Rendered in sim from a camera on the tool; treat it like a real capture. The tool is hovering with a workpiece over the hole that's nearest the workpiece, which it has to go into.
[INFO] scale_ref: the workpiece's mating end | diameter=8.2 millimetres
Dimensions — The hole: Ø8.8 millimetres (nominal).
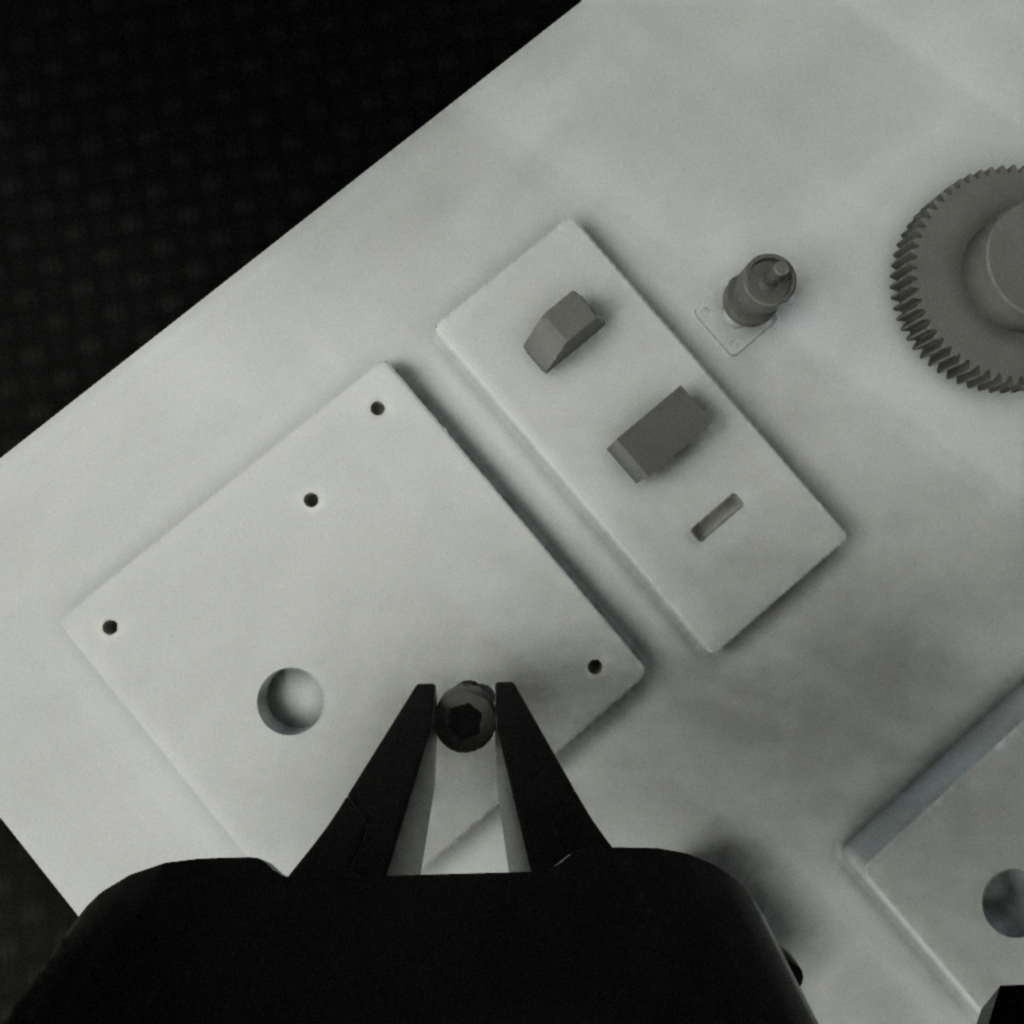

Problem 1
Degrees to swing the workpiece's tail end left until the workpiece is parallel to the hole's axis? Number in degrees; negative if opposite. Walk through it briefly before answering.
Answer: Leading end at (468, 696)
20 mm back along its center line: (466, 713)
If it were straight, that would be at (464, 714)
The difference has a component of 1.3 px right
At about 4.57 px/mm, that's 1.3 / 4.57 = 0.3 mm
Its tail end leans asin(0.3 / 20) = 1° that way, so its leading end points left
Answer: 1
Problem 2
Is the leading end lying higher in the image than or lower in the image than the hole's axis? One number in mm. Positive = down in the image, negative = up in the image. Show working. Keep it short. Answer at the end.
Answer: Leading end at (468, 696), hole at (479, 700)
Gap along the axis ≈ 11.0 mm
Pushed straight in, it lands at (469, 688)
Its miss has a component of 12.1 px up in the image
Scale that way ≈ 3.86 px/mm
Offset = 12.1 / 3.86 = 3.1 mm
Answer: -3.1
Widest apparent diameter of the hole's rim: 34 px
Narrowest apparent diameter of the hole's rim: 34 px
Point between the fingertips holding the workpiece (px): (465, 699)
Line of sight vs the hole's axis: 11°
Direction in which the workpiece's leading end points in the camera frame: [-0.04, 0.08, 1.00]
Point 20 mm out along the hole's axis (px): (477, 717)
